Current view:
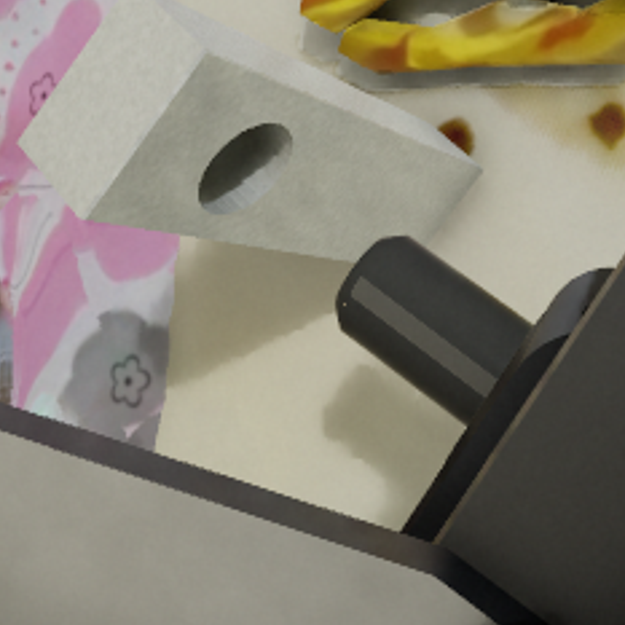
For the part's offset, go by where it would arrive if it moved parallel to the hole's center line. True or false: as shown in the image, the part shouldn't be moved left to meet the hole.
False
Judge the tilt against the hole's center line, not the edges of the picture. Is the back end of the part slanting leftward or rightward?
It slants rightward.
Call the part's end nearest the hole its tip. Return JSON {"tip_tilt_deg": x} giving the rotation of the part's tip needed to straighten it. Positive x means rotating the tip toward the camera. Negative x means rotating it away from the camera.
{"tip_tilt_deg": -11}
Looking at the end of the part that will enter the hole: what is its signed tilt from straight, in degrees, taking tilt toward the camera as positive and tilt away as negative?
11°
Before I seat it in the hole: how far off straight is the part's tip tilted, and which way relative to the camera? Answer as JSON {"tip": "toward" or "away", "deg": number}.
{"tip": "toward", "deg": 11}
